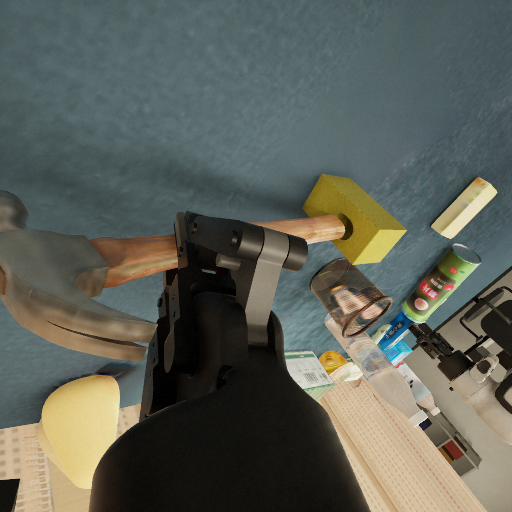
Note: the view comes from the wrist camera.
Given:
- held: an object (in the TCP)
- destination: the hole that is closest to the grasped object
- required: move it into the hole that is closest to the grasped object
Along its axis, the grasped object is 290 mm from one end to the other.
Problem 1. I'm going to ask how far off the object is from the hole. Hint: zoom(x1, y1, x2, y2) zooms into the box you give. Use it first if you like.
zoom(230, 180, 400, 350)
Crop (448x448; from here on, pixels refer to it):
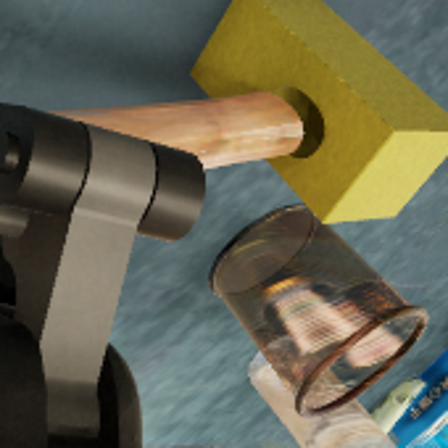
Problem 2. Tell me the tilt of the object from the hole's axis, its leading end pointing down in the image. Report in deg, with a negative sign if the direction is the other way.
-4
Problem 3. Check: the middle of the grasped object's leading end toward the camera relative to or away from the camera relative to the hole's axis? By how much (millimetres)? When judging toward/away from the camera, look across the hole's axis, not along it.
away, 4 mm
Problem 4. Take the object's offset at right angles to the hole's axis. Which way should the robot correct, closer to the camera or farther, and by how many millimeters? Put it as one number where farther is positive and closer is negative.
-4 mm
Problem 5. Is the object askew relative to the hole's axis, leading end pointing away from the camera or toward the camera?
away
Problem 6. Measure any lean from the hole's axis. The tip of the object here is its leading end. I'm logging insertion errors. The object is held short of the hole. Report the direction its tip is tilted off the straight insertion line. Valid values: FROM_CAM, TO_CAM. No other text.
FROM_CAM
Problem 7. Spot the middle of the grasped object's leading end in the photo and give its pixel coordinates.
(272,122)
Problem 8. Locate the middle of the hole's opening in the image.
(292,122)
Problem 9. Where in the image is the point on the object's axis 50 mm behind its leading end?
(211,132)
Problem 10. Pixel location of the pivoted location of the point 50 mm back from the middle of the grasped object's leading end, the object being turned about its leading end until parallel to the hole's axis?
(184,121)
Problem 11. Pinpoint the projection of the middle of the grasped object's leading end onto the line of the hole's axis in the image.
(281,121)
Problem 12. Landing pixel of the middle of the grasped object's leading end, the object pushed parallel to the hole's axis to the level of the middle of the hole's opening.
(284,122)
